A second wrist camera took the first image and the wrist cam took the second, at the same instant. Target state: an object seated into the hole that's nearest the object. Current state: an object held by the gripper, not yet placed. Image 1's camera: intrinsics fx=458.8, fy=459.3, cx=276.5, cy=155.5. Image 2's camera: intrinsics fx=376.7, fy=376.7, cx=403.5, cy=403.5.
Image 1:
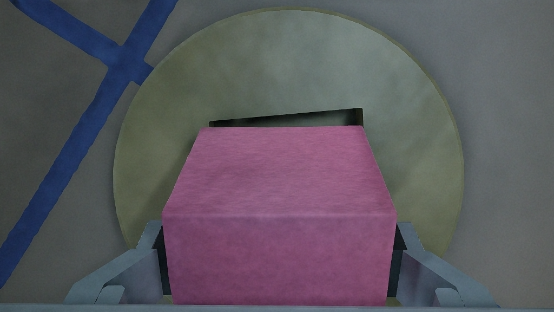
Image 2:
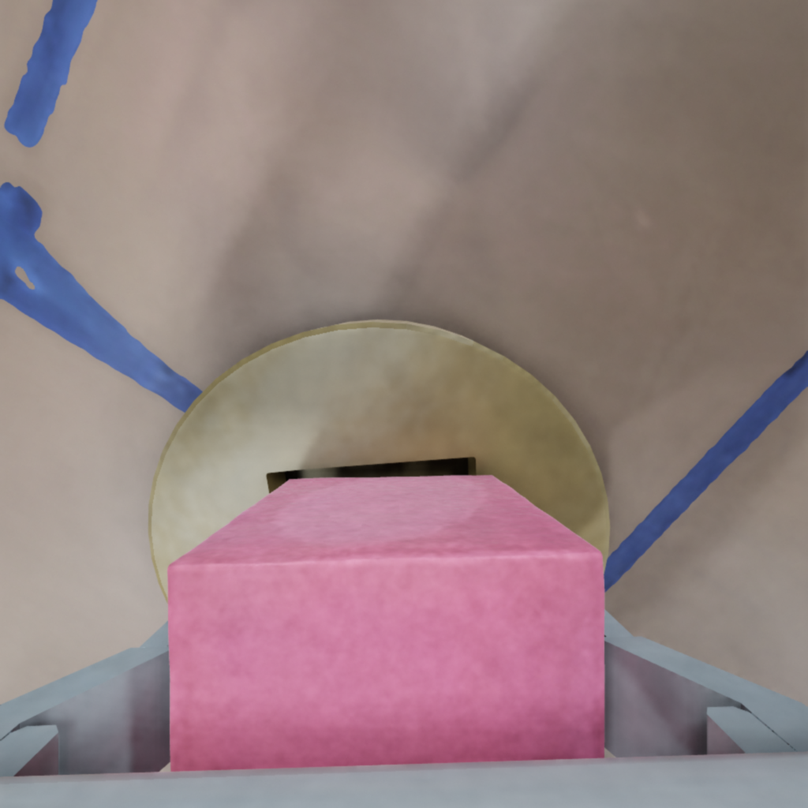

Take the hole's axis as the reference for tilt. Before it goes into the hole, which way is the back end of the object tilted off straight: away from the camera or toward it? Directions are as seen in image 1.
The back end is tilted 14° away from the camera.
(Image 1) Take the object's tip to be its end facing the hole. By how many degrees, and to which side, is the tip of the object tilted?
3° to the right
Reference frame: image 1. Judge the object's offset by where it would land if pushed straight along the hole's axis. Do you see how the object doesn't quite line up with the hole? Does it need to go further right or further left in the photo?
It needs to go further right.
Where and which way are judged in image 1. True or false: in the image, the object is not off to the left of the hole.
False
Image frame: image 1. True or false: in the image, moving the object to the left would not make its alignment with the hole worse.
False
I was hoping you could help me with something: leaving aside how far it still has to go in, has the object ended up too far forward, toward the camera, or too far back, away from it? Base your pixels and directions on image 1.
forward
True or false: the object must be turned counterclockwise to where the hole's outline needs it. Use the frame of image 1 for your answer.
True
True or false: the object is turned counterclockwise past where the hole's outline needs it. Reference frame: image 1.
False
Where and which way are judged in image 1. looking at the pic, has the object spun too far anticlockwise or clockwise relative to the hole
clockwise
